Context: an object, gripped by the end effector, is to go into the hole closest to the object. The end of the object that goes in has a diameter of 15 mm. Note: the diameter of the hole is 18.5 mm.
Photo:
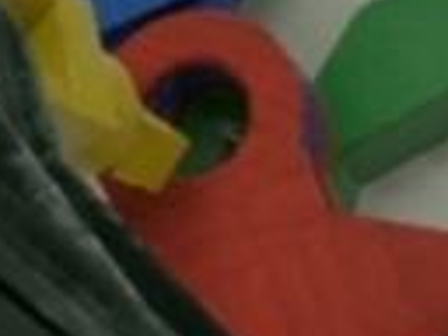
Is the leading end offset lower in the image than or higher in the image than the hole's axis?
Lower
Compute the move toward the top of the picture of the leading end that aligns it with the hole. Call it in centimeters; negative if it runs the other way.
0.74
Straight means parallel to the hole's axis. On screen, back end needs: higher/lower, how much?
Higher, 6°
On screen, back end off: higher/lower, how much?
Lower, 6°
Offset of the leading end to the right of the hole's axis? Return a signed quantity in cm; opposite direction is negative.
-0.37
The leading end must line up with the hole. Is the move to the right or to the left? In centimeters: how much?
Right, 0.37 cm
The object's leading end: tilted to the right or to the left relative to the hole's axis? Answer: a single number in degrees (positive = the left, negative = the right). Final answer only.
-6
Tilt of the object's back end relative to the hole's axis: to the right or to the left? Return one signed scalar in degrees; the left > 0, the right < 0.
6
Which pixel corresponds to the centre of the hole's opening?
(189, 115)
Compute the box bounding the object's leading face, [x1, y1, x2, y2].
[100, 98, 192, 191]
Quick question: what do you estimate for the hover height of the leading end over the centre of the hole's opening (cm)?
1.03 cm
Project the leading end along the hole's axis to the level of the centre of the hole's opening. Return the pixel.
(171, 166)
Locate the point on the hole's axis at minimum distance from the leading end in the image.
(165, 91)
